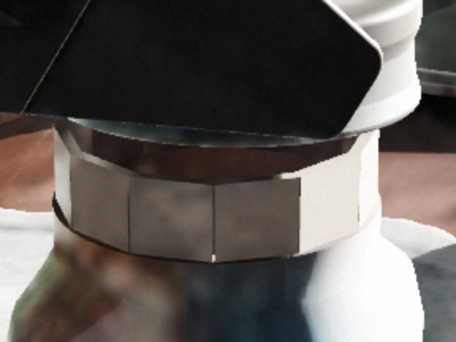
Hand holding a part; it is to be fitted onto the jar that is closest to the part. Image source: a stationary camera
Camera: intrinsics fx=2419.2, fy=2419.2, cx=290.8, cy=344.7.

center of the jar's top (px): (216, 124)
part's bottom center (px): (233, 94)
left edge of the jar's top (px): (54, 124)
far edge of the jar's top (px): (216, 72)
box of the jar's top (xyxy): [54, 72, 375, 183]
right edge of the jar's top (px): (378, 124)
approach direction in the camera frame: [-0.01, 0.90, 0.43]
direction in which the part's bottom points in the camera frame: [-0.01, 0.93, 0.37]
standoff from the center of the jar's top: 2 mm
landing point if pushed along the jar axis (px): (233, 110)
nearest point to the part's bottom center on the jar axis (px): (216, 107)
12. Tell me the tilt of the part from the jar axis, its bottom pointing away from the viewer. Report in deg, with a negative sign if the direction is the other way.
-4
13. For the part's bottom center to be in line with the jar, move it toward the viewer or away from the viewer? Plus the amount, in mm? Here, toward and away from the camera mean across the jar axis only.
5 mm toward
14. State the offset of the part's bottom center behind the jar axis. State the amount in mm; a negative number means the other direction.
5
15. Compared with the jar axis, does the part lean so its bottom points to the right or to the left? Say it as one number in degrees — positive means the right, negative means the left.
0
